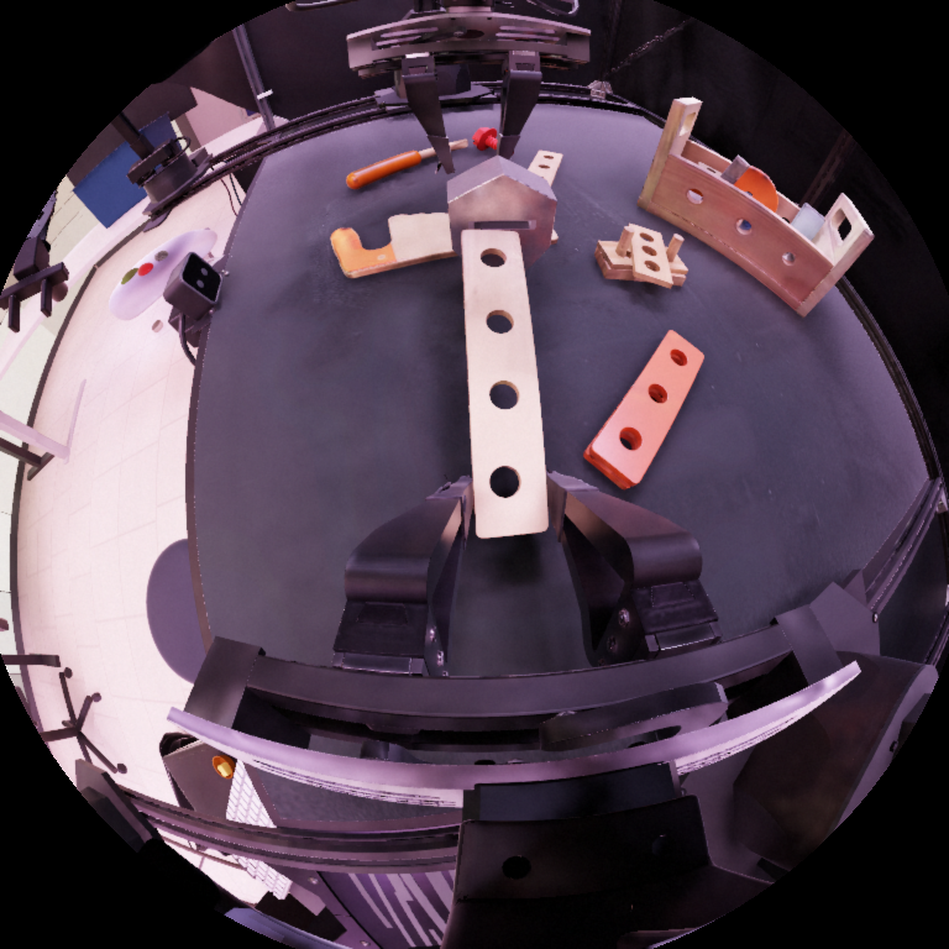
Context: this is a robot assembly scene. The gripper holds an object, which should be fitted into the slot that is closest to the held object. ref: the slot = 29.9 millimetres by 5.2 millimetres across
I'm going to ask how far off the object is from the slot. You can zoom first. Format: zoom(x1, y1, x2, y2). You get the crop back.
zoom(350, 160, 580, 390)
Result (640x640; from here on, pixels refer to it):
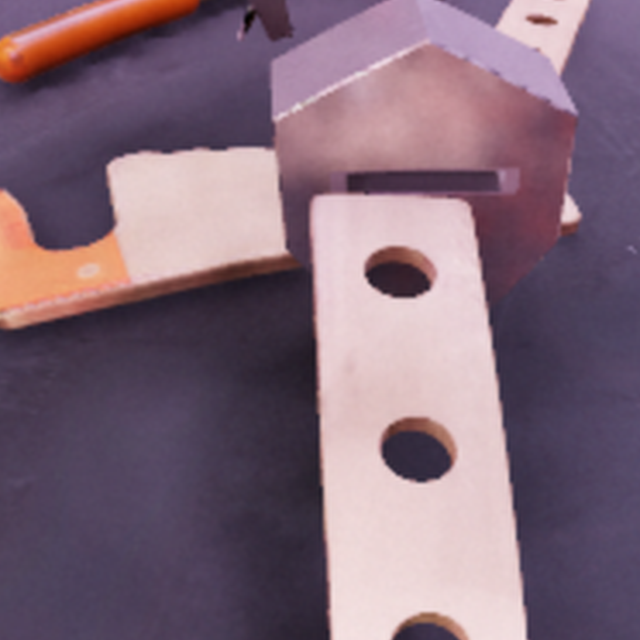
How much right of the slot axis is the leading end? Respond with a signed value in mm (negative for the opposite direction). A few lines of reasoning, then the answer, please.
Leading end at (389, 202), slot at (425, 181)
Gap along the axis ≈ 6.0 mm
Pushed straight in, it lands at (386, 186)
Its miss has a component of 39.0 px left
Scale that way ≈ 5.3 px/mm
Offset = 39.0 / 5.3 = 7.4 mm
Answer: -7.4
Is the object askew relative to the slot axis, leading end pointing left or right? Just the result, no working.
right
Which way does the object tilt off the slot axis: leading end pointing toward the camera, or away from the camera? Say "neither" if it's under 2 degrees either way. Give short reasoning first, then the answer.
If it were straight, the object would be seen about 34° from end-on
It's seen about 46° from end-on
Its back end leans 46 - 34 = 12° away from the camera, so its leading end points toward the camera
Answer: toward
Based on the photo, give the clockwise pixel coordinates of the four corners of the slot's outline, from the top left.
(345, 173), (505, 170), (502, 191), (346, 194)
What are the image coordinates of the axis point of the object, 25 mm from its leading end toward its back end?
(399, 299)
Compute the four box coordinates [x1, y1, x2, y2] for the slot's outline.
[345, 170, 505, 194]
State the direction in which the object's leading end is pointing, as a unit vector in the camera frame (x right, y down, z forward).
[-0.05, -1.00, 0.08]
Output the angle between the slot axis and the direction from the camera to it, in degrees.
33
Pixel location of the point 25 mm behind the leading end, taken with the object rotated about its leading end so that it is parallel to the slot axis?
(402, 279)
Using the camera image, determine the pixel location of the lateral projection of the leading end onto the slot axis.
(429, 197)
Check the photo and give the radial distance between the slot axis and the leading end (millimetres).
7.4
